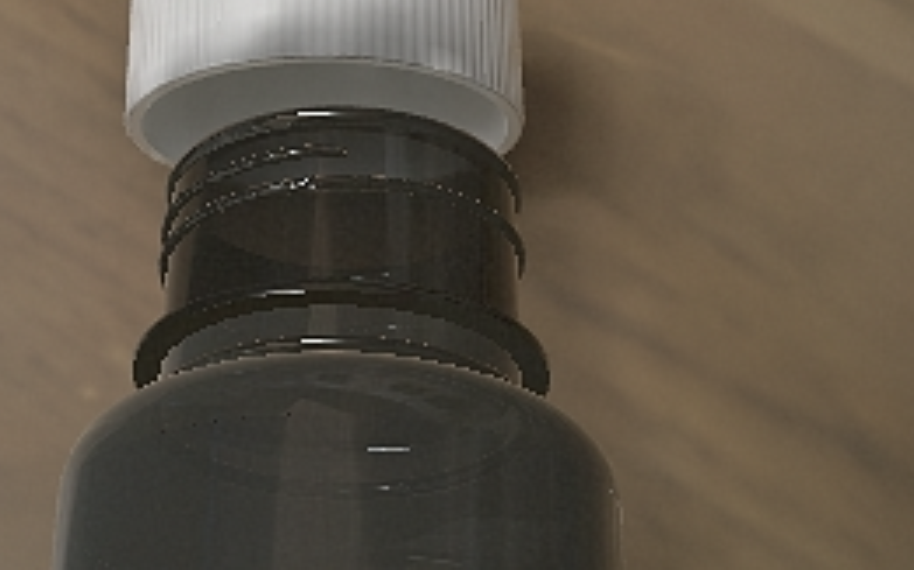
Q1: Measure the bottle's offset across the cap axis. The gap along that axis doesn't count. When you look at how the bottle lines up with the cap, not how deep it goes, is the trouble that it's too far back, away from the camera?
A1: Yes
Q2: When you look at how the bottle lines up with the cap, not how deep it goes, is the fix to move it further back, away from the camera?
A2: No
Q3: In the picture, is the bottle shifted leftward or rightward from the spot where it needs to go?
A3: It's shifted rightward.
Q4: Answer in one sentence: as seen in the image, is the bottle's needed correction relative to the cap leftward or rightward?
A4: Its needed correction is leftward.
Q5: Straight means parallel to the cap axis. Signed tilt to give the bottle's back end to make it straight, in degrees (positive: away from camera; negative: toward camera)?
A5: +10°
